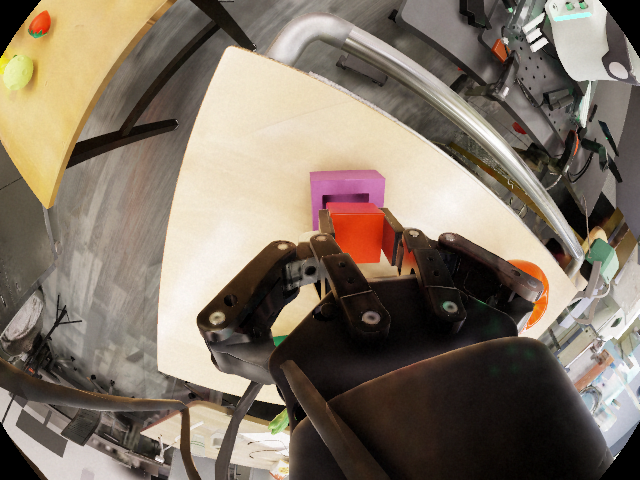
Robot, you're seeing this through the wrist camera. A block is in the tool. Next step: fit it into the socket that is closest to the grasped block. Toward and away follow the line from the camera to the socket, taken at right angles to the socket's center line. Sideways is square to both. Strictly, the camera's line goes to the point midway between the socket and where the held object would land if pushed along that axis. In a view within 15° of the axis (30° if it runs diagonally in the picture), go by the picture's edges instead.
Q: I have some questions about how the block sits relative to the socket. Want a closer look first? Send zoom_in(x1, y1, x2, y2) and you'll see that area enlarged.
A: zoom_in(300, 180, 410, 290)
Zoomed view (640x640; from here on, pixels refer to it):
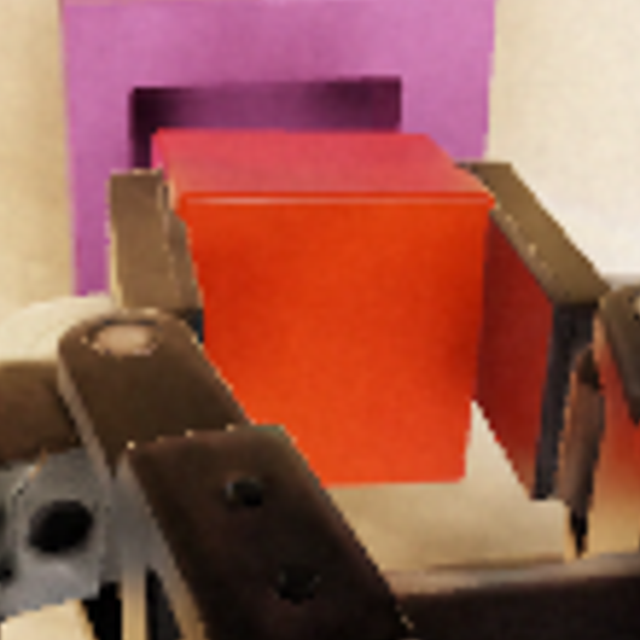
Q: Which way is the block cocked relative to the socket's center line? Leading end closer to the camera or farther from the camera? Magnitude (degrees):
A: 7.5 degrees farther
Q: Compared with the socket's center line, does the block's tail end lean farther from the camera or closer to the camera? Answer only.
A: closer
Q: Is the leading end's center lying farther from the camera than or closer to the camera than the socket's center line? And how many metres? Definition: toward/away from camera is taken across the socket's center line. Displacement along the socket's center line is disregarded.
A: 0.0024 m farther
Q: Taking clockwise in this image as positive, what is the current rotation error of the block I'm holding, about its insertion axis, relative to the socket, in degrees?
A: +3.0°
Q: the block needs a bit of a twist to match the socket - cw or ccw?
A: ccw
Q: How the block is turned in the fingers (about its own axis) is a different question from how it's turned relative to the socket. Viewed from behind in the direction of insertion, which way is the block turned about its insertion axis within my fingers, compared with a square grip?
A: Clockwise
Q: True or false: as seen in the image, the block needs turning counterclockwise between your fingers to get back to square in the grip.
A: True
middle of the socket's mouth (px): x=266, y=208
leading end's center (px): x=286, y=264
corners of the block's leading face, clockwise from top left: x=152, y=129, x=429, y=131, x=407, y=387, x=146, y=392
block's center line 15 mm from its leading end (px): x=309, y=308
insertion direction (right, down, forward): [-0.08, -0.50, 0.86]
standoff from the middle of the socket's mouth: 0.0110 m
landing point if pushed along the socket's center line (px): x=270, y=224
